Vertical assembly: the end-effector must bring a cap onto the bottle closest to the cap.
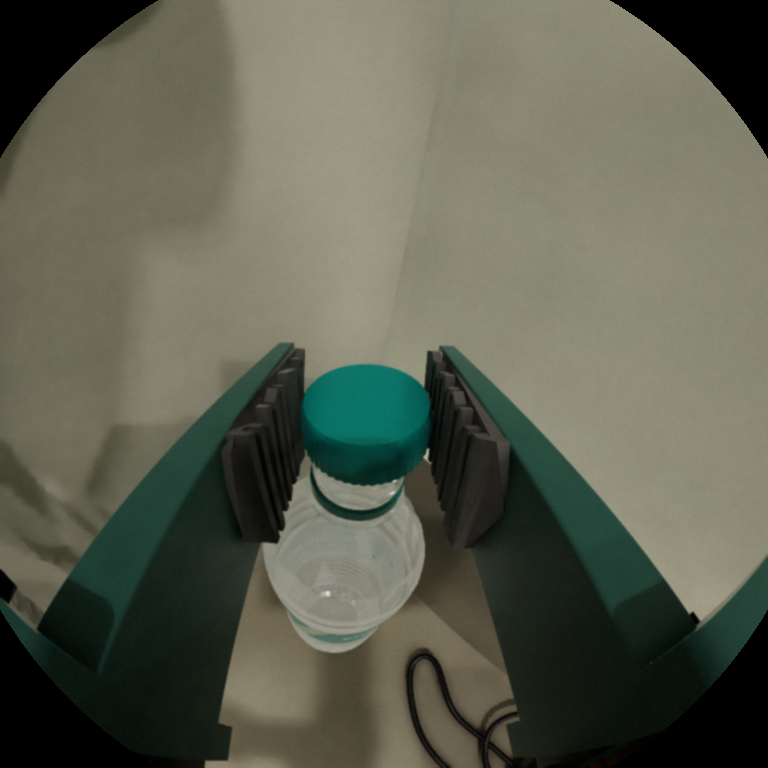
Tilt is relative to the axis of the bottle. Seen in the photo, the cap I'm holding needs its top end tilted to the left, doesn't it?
No

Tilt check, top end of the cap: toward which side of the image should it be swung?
Right

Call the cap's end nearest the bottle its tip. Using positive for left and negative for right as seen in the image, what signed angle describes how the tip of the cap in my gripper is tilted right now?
-7°

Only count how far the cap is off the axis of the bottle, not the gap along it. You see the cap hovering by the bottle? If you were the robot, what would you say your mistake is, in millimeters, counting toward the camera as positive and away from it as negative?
+4.6 mm

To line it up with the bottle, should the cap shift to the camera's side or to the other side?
the other side

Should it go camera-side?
No.
